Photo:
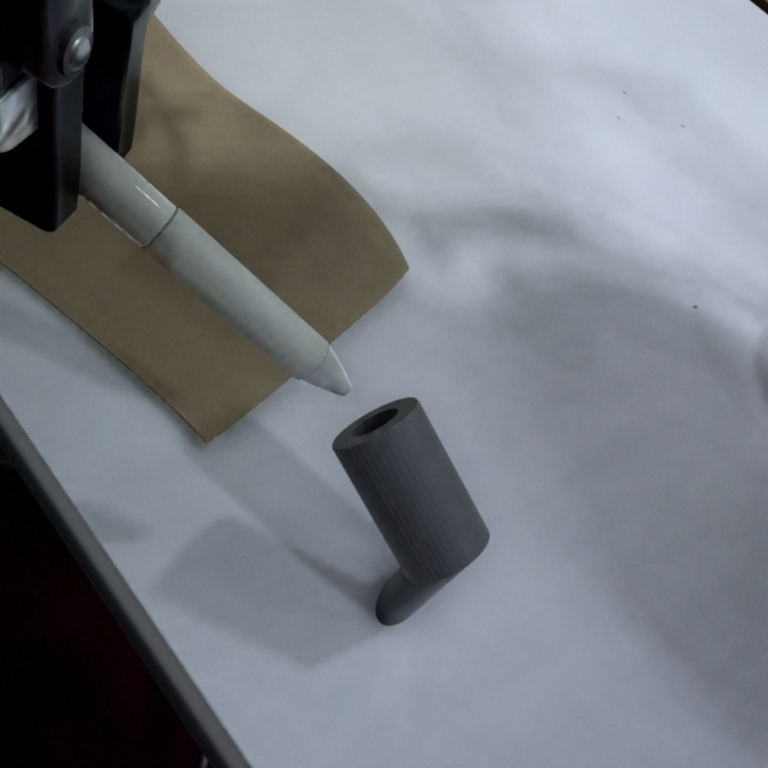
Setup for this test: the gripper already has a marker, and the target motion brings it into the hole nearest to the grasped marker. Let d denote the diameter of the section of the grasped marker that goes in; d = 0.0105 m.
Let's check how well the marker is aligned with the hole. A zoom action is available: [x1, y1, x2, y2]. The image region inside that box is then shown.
[200, 180, 520, 500]
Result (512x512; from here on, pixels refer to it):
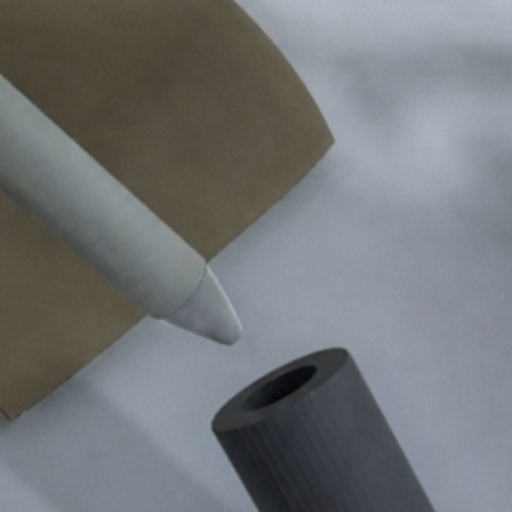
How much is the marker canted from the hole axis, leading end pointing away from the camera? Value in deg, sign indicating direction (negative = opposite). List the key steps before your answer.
If it were straight, the marker would be seen about 79° from end-on
It's seen about 64° from end-on
Its back end leans 79 - 64 = 15° towards the camera, so its leading end points away from the camera
Final answer: 15
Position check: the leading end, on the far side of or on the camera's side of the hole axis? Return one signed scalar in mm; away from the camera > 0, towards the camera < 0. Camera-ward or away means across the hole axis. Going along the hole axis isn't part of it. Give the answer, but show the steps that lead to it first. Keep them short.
Leading end at x=234, y=337, hole at x=279, y=387
Gap along the axis ≈ 9.7 mm
Pushed straight in, it lands at x=267, y=396
Its miss has a component of 2.1 px towards the camera
Scale that way ≈ 1.8 px/mm
Offset = 2.1 / 1.8 = 1.2 mm
Final answer: -1.2
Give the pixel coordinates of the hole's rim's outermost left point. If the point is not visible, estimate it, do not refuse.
x=241, y=408
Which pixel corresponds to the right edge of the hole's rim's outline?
x=316, y=366
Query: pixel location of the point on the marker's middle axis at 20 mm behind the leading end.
x=130, y=246
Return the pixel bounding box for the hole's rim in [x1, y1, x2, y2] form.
[241, 365, 317, 411]
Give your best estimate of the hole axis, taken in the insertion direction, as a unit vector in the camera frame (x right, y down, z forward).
[0.47, 0.86, 0.21]
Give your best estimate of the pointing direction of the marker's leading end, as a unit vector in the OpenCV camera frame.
[0.66, 0.60, 0.46]
